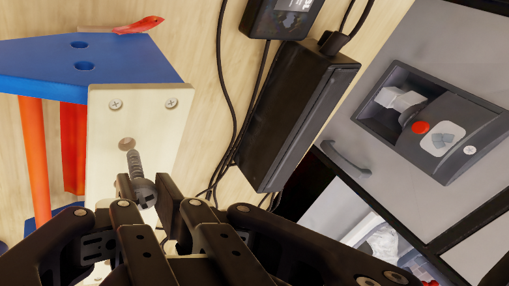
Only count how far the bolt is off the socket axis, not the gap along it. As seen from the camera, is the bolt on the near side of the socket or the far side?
far
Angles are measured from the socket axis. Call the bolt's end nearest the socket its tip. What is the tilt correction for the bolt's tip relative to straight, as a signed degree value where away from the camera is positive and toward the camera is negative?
-9°
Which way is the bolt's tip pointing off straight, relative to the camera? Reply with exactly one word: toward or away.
away
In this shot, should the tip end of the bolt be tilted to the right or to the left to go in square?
It should be tilted to the left.
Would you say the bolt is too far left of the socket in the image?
No
